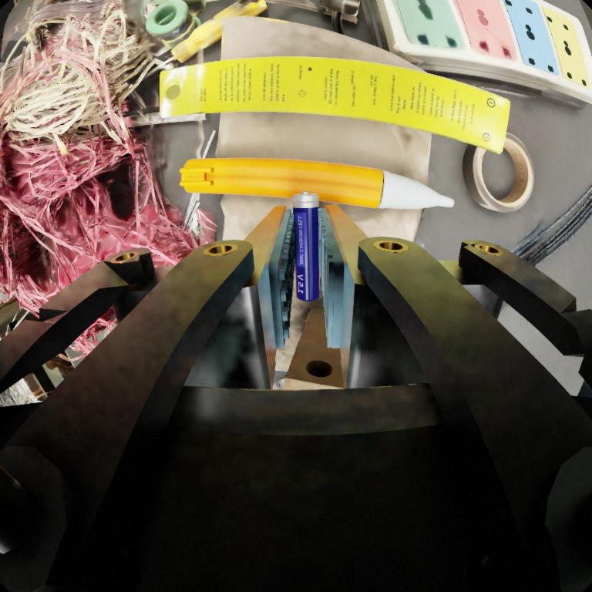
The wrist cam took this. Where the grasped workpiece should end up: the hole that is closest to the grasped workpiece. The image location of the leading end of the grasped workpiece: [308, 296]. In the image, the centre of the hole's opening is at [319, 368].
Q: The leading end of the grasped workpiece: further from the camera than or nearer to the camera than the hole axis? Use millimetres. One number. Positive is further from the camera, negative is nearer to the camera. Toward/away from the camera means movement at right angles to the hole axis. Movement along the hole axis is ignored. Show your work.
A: Leading end at [308, 296], hole at [319, 368]
Gap along the axis ≈ 32.2 mm
Pushed straight in, it lands at [301, 357]
Its miss has a component of 8.7 px further from the camera
Scale that way ≈ 1.24 px/mm
Offset = 8.7 / 1.24 = 7.0 mm
Final answer: 7.0

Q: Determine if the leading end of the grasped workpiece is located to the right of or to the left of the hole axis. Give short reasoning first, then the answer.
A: Leading end at [308, 296], hole at [319, 368]
Gap along the axis ≈ 32.2 mm
Pushed straight in, it lands at [301, 357]
Its miss has a component of 19.6 px to the left
Scale that way ≈ 2.11 px/mm
Offset = 19.6 / 2.11 = 9.3 mm
Final answer: left

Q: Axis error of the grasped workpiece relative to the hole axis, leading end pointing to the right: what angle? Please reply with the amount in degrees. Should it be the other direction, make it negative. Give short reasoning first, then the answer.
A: Leading end at [308, 296]
30 mm back along its center line: [306, 227]
If it were straight, that would be at [315, 228]
The difference has a component of 9.1 px to the left
At about 2.51 px/mm, that's 9.1 / 2.51 = 3.6 mm
Its rear end leans asin(3.6 / 30) = 7° that way, so its leading end points to the right
Final answer: 7
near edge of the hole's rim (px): [318, 377]
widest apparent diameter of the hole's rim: 27 px
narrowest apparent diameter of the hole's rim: 16 px
